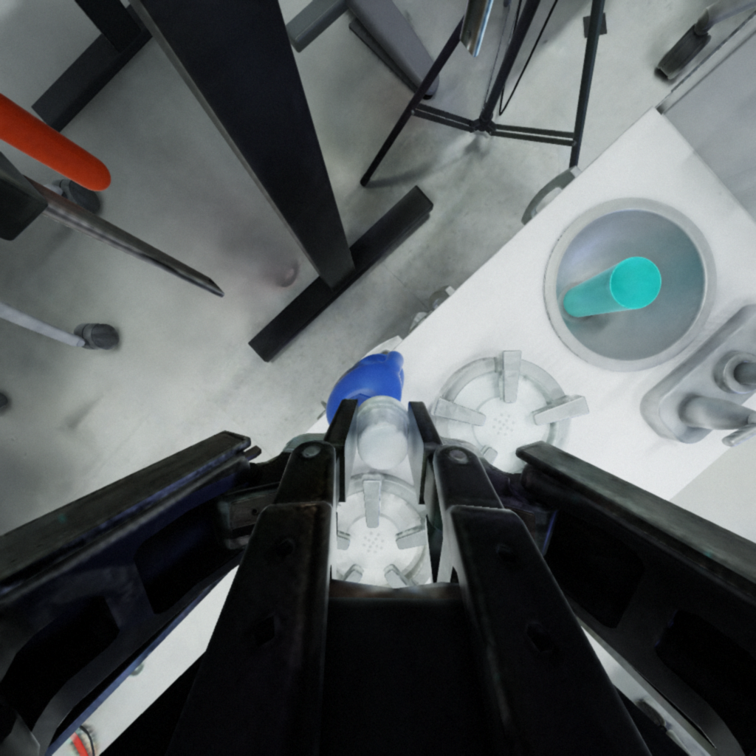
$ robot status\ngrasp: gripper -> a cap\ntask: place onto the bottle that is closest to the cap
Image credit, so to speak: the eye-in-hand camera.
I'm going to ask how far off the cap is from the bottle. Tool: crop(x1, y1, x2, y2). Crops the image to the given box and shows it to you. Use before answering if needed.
crop(330, 340, 450, 460)
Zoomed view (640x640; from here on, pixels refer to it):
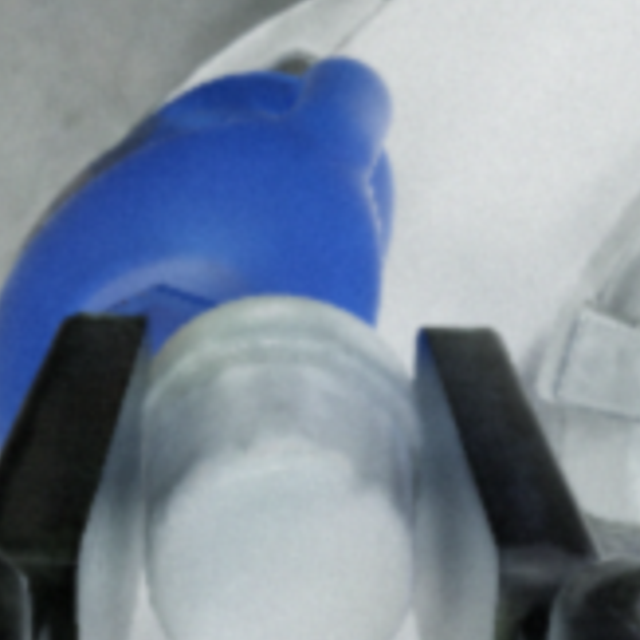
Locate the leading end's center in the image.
(276,426)
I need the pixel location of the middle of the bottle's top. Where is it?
(161,386)
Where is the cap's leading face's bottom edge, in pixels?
(275,554)
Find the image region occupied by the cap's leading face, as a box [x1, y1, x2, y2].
[133, 291, 419, 553]
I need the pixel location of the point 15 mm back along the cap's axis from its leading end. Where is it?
(279,516)
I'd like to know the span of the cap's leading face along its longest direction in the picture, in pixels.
288
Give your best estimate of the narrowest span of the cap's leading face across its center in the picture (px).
260
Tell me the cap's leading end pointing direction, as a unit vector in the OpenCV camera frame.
[0.00, -0.29, 0.96]
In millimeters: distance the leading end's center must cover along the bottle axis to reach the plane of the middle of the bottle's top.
Can't tell exactly from nearly end-on: roughly 15 to 30 mm. A look from the side would help.
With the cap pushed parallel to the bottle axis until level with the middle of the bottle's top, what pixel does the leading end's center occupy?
(273,379)
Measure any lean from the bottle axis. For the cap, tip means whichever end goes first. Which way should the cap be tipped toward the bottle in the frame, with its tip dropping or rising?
dropping
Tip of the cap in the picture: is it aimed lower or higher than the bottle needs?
higher
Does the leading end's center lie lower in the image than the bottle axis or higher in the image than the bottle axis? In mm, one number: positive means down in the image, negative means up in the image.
-0.7
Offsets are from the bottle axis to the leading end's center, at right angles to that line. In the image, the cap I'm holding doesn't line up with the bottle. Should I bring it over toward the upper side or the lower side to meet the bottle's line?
lower
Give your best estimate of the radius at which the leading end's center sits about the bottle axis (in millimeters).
11.6
